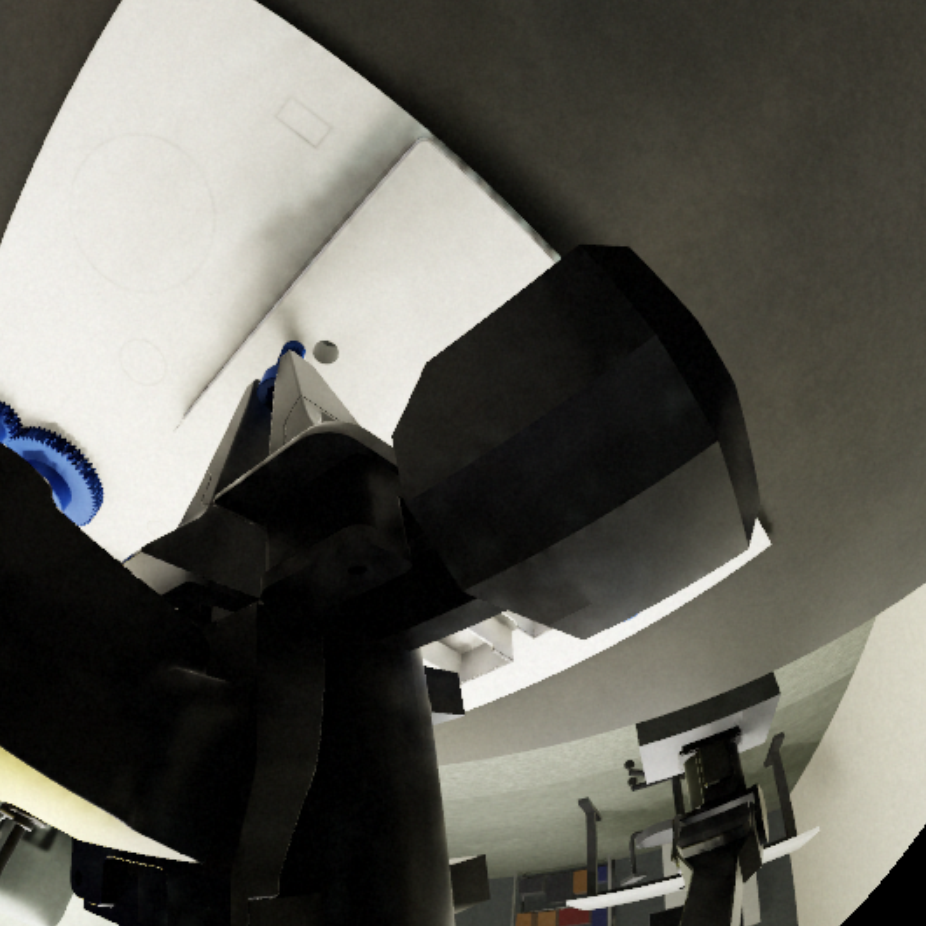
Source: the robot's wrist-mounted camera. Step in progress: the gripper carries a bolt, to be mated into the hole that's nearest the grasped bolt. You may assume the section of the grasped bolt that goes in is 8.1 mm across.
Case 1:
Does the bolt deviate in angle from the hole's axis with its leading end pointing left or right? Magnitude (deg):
Unclear from this view: somewhere between 8 deg left and 29 deg right. I'd look again from closer, or from another side.

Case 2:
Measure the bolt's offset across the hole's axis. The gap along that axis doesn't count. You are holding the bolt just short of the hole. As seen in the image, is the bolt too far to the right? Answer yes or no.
No

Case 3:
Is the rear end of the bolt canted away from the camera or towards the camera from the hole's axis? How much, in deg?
Unclear from this view: somewhere between 4 deg towards and 33 deg away. A closer look or another angle would help.

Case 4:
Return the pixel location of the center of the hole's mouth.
(325, 352)

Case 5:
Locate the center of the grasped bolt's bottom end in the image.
(294, 350)

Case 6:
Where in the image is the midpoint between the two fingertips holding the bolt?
(280, 377)

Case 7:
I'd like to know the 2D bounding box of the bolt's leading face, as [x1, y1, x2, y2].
[282, 339, 305, 360]

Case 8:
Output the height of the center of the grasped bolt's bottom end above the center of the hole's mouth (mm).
2.0 mm

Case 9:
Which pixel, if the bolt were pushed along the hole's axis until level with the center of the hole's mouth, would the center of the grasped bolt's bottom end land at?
(295, 348)

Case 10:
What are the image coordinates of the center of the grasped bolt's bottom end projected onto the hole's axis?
(324, 355)
